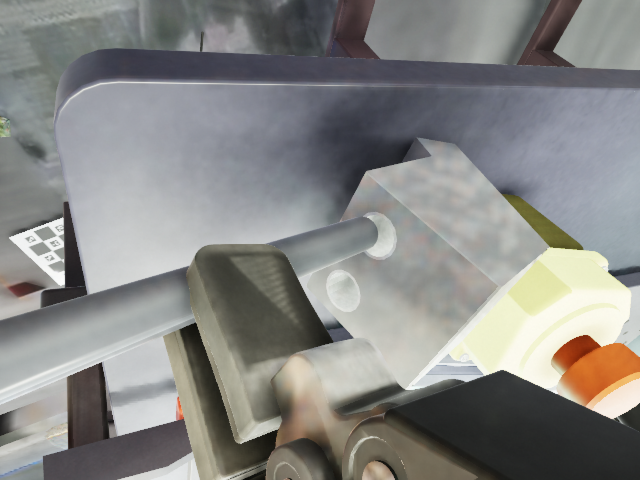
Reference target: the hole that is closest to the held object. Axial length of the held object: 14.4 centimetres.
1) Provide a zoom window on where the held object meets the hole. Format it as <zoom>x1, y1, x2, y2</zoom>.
<zoom>240, 130, 410, 300</zoom>
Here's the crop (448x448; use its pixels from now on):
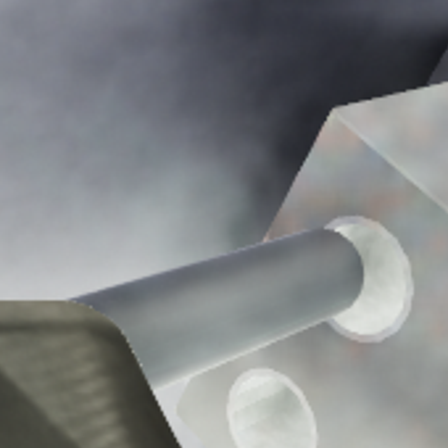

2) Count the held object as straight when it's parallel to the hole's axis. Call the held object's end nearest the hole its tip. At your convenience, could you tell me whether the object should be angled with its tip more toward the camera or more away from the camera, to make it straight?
Toward

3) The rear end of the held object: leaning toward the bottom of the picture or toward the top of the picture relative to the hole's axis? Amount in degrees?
1 degree up

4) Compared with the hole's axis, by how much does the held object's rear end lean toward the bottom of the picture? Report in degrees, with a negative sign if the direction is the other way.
-1

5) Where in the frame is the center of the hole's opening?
(358, 279)

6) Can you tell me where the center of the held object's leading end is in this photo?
(331, 270)

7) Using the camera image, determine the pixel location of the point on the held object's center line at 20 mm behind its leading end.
(244, 302)

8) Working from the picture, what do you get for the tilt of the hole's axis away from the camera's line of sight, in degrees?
38

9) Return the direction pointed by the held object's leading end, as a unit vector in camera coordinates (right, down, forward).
[0.56, -0.19, 0.80]

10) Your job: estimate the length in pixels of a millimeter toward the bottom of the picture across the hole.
7.8

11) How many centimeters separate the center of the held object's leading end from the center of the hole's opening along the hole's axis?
0.5 cm

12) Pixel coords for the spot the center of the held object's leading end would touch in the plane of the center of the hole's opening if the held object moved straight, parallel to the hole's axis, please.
(354, 261)

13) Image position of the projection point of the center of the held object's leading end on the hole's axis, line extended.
(335, 289)
